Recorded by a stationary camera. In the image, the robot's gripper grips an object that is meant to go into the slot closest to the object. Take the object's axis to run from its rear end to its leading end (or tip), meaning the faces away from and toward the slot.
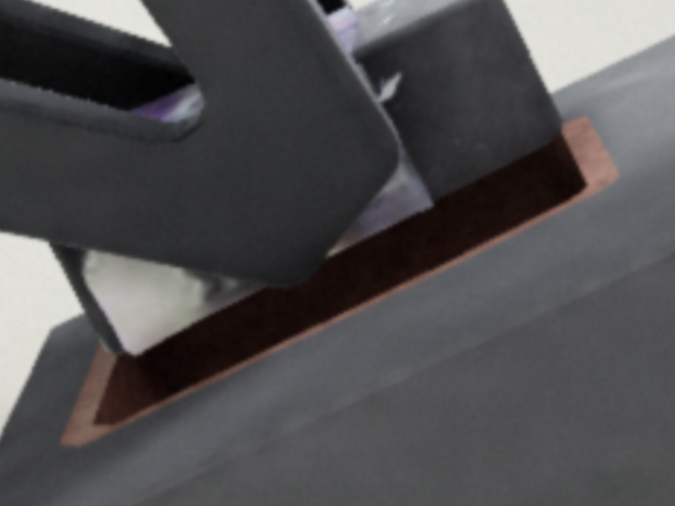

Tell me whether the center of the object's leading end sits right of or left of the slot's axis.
Right
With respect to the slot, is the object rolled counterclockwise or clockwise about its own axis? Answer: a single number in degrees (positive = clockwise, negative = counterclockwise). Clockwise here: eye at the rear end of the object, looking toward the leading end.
-1
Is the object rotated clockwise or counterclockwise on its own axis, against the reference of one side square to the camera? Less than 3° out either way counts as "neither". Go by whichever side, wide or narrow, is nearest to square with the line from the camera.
Clockwise
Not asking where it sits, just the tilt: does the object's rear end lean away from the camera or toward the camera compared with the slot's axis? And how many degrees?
0°
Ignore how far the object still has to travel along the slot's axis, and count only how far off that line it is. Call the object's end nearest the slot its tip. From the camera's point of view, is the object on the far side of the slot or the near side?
The far side
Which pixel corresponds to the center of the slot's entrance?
[341, 270]
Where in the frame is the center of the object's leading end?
[340, 218]
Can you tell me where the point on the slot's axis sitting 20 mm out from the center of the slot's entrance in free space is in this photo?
[227, 52]
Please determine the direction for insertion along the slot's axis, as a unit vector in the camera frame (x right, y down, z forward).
[0.42, 0.88, 0.21]
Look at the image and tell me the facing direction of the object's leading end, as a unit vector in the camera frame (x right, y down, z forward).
[0.42, 0.88, 0.21]
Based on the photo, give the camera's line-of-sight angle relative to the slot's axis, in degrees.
71
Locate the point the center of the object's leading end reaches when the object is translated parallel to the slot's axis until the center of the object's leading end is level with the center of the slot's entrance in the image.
[349, 236]
